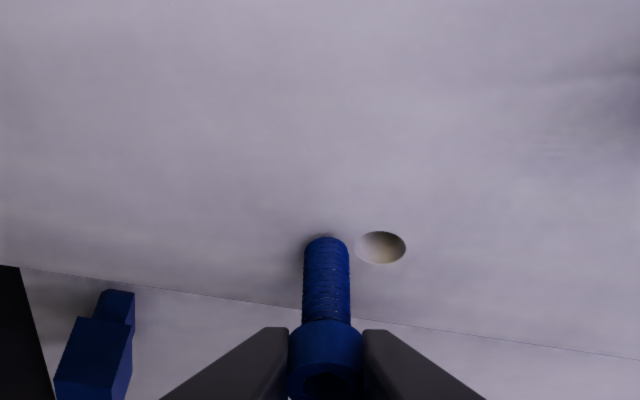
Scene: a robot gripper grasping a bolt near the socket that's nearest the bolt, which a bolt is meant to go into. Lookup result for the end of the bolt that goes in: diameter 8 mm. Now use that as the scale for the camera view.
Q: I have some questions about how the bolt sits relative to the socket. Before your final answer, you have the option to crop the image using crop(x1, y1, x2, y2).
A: crop(200, 150, 450, 400)
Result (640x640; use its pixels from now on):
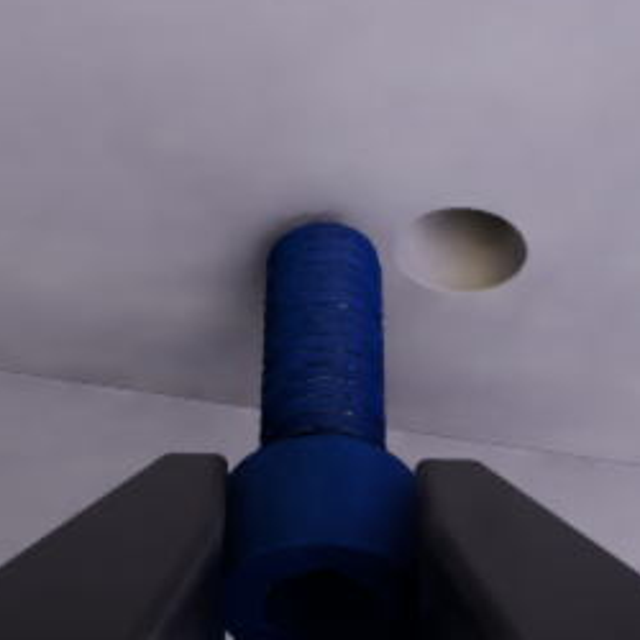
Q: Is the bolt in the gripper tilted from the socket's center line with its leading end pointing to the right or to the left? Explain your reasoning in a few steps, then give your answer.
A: Leading end at (324, 263)
20 mm back along its center line: (322, 493)
If it were straight, that would be at (299, 509)
The difference has a component of 22.3 px to the right
At about 16.08 px/mm, that's 22.3 / 16.08 = 1.4 mm
Its rear end leans asin(1.4 / 20) = 4° that way, so its leading end points to the left
Final answer: left
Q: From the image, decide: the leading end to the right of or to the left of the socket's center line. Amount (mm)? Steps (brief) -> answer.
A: Leading end at (324, 263), socket at (461, 252)
Gap along the axis ≈ 1.9 mm
Pushed straight in, it lands at (326, 242)
Its miss has a component of 135.0 px to the left
Scale that way ≈ 14.14 px/mm
Offset = 135.0 / 14.14 = 9.5 mm
Final answer: left, 9.5 mm
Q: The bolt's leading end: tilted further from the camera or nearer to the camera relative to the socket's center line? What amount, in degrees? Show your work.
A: If it were straight, the bolt would be seen about 50° from end-on
It's seen about 45° from end-on
Its rear end leans 50 - 45 = 5° nearer to the camera, so its leading end points further from the camera
Final answer: further, 5°
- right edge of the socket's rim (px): (525, 256)
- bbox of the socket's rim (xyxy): [397, 209, 525, 292]
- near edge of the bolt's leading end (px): (325, 221)
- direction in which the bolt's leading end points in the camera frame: [0.01, -0.65, 0.76]
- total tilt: 7°
